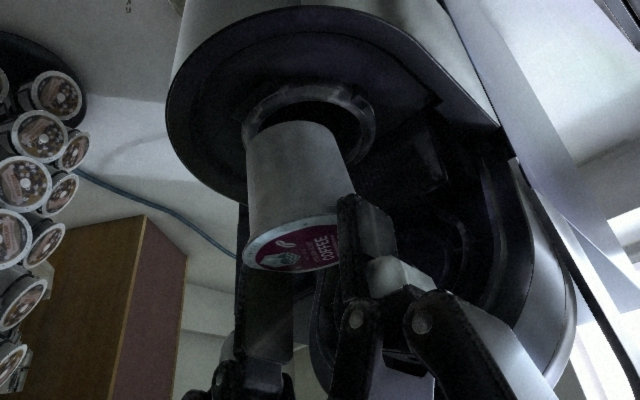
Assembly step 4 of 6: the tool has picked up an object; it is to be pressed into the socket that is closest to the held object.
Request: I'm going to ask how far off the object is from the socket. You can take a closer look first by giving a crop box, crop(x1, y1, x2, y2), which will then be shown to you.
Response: crop(150, 60, 410, 320)
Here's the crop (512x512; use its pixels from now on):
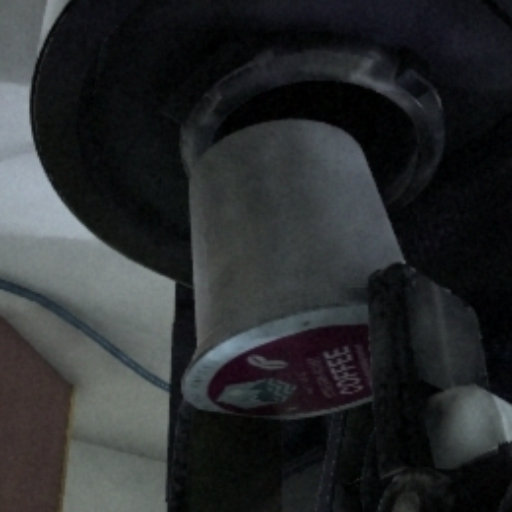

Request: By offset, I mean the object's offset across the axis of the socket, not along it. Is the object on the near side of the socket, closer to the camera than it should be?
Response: Yes

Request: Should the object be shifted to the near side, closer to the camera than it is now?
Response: No

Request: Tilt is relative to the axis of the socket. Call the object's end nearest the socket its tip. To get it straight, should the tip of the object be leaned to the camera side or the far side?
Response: Lean it 7° to the far side.

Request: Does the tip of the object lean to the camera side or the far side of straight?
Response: It leans to the camera side, by 7°.

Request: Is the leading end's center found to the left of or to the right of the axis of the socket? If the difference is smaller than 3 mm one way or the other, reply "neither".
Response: left

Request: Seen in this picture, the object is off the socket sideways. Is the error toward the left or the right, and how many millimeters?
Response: Toward the left, 8.2 mm

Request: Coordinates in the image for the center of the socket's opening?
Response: (315,163)

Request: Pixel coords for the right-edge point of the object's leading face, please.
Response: (364,161)

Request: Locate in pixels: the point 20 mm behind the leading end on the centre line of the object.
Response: (294,256)

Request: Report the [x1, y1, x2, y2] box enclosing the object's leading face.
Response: [188, 116, 364, 225]

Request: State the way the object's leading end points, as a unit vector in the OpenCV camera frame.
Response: [-0.20, -0.86, 0.47]

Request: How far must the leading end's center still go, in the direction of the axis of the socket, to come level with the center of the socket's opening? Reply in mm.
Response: 5.3 mm

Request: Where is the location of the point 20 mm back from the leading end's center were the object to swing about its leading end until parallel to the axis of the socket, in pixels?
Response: (281,251)

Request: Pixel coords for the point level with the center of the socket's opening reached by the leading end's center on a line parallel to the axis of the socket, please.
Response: (276,157)
